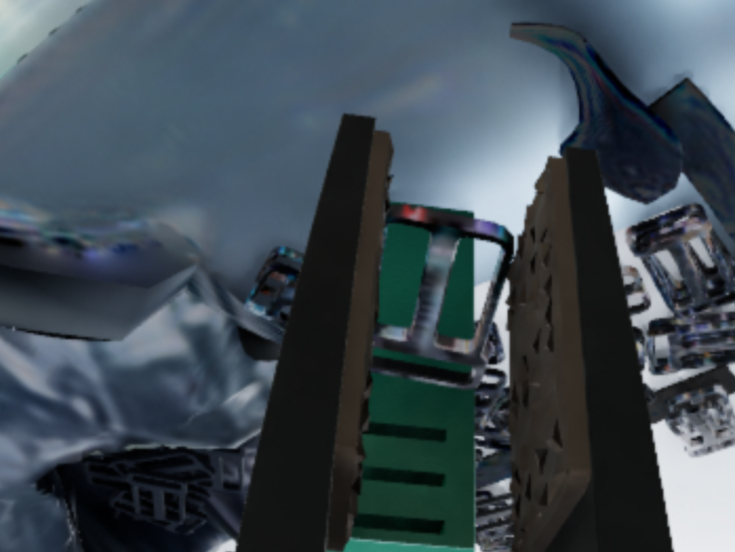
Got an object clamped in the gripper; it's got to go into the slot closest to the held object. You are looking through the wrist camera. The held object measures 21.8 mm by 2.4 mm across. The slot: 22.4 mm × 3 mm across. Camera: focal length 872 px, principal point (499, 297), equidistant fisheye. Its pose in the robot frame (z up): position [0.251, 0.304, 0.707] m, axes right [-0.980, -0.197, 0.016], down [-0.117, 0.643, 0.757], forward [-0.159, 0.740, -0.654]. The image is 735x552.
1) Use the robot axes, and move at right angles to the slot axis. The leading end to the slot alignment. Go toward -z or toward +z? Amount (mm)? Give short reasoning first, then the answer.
Move to the right ≈ -0.8 mm, along [-0.99, 0.00, 0.12]
Move away from the viewer ≈ -0.3 mm, along [-0.12, 0.00, -0.99]
z: -0.8 × 0.12 + -0.3 × -0.99 = 0.2 mm
=> 0.2 mm +z

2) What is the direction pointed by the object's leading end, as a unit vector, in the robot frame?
[0.00, 1.00, 0.01]

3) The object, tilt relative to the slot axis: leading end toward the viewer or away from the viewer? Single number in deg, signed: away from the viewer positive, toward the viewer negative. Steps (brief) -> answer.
If it were straight, the object would be seen about 36° from end-on
It's seen about 37° from end-on
Its back end leans 37 - 36 = 1° away from the viewer, so its leading end points toward the viewer
=> -1

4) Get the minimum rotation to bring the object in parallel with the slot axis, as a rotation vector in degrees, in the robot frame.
[-1, 0, 0]

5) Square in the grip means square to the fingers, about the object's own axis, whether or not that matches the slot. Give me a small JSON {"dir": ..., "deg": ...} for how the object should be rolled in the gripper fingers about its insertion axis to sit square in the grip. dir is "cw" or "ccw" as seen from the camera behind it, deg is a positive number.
{"dir": "ccw", "deg": 5}

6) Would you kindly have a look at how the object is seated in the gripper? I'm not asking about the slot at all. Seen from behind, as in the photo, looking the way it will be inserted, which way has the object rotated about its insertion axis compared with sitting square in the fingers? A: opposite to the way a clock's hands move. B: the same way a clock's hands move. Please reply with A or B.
B

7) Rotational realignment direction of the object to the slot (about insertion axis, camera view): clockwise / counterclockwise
counterclockwise

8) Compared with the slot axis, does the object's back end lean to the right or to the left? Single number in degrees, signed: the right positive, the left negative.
0
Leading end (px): (413, 375)
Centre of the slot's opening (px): (388, 475)
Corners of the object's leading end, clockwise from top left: (351, 357), (477, 381), (476, 392), (349, 369)
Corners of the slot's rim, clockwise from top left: (332, 462), (445, 473), (445, 487), (330, 476)
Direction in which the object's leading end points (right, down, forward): [-0.20, 0.65, 0.73]
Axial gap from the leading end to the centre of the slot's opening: 33.9 mm
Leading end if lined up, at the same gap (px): (408, 375)
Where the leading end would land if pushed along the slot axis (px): (393, 474)
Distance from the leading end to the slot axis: 0.9 mm
